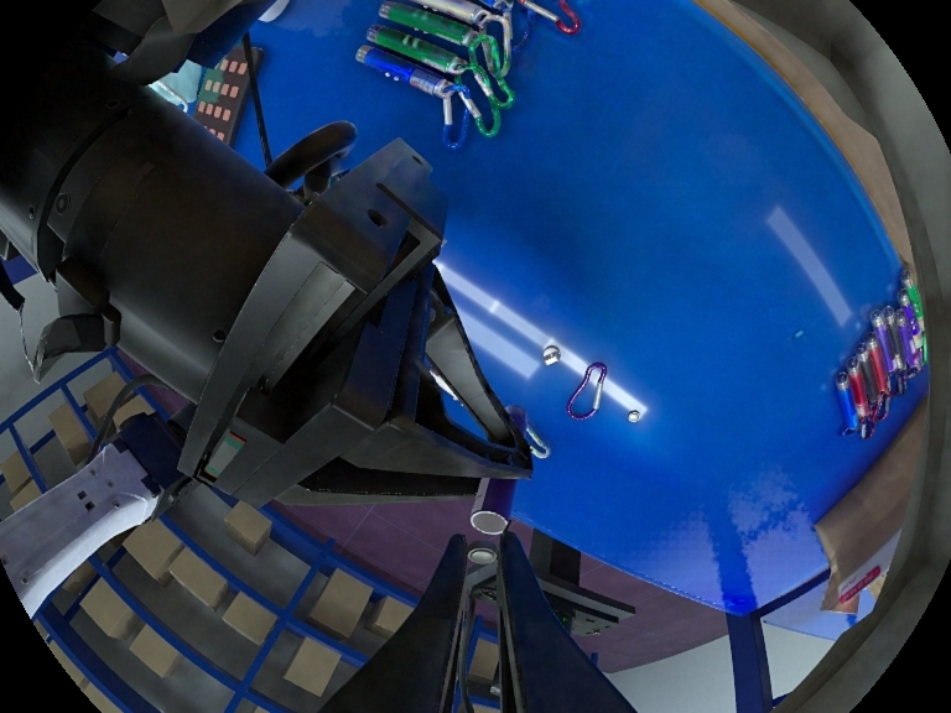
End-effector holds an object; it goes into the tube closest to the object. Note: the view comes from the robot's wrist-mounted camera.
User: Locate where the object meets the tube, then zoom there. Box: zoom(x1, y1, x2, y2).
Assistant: zoom(440, 460, 570, 590)
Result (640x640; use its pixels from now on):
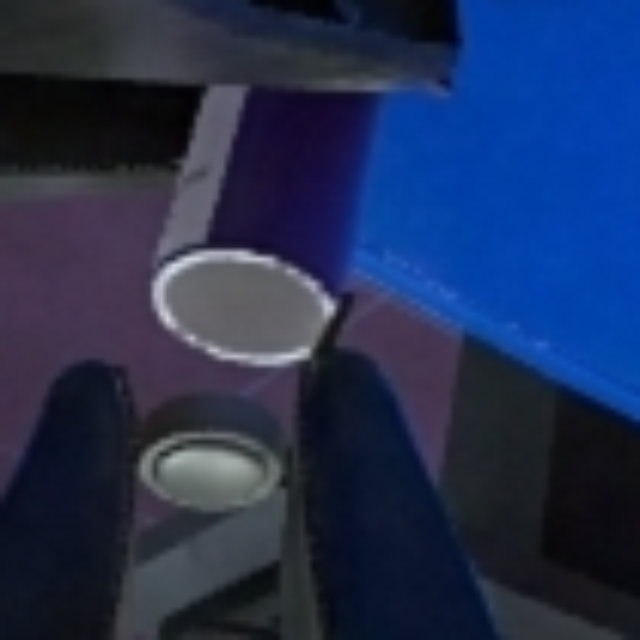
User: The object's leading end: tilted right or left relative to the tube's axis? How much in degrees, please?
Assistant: left, 10°
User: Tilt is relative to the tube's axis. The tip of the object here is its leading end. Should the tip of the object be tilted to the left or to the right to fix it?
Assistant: The tip should be tilted to the right.
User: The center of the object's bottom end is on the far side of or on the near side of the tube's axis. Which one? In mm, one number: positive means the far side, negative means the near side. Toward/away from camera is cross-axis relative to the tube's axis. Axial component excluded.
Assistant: -2.3
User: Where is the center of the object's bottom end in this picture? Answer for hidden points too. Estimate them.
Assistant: x=211, y=432
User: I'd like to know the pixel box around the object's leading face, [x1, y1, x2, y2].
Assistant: [138, 389, 284, 472]
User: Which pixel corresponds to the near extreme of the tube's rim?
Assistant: x=257, y=261
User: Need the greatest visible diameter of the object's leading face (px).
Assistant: 146 px
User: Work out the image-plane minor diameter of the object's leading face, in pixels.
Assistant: 83 px
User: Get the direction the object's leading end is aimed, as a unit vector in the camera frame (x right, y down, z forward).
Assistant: [0.04, -0.38, 0.92]
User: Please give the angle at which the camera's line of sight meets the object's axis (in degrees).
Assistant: 53°
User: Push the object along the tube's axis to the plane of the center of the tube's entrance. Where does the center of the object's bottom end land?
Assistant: x=250, y=288
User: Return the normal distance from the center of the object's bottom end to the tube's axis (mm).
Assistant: 2.3 mm
